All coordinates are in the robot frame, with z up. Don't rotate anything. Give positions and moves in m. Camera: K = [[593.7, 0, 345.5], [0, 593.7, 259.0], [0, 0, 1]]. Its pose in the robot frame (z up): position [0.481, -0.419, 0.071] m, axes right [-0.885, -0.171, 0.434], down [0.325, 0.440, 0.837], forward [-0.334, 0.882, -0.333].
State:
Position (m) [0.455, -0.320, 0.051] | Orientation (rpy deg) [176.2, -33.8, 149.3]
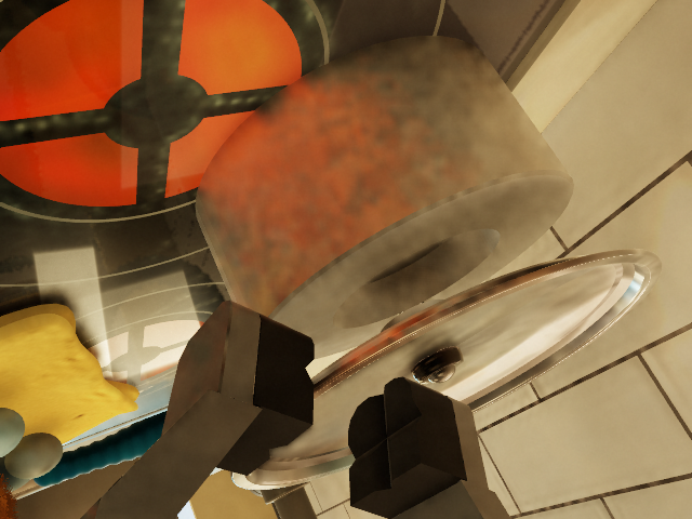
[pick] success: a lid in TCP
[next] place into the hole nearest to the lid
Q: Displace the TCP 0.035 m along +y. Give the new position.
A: [0.455, -0.285, 0.051]
